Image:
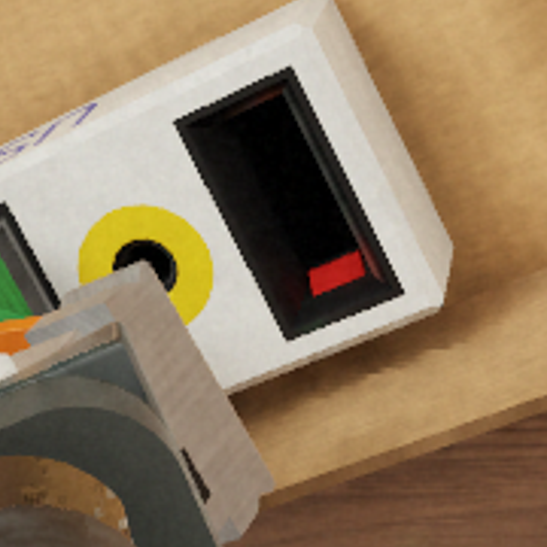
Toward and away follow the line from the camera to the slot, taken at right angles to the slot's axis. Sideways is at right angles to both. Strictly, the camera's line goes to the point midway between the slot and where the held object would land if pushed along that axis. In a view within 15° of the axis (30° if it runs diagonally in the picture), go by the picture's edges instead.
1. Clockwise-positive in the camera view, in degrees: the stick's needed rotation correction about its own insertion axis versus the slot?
2°
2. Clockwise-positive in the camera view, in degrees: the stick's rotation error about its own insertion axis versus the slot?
-2°
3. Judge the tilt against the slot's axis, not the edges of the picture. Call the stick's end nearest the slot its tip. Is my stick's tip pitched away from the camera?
No.
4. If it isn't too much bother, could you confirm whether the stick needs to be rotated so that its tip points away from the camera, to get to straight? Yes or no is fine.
Yes
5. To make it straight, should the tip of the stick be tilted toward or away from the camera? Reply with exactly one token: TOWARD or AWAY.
AWAY
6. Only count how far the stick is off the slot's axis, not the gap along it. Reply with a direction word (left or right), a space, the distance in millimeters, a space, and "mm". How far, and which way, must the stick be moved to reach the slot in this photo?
right 3.7 mm
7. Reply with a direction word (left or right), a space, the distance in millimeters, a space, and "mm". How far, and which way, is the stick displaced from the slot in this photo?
left 3.7 mm
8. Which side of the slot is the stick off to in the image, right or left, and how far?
Left, 3.7 mm
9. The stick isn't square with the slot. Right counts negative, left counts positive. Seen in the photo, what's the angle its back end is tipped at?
8°
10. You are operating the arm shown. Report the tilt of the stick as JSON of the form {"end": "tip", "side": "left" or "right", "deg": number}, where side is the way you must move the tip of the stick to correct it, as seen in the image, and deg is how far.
{"end": "tip", "side": "left", "deg": 8}
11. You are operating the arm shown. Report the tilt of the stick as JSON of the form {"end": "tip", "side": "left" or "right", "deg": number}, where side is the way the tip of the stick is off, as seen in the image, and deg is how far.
{"end": "tip", "side": "right", "deg": 8}
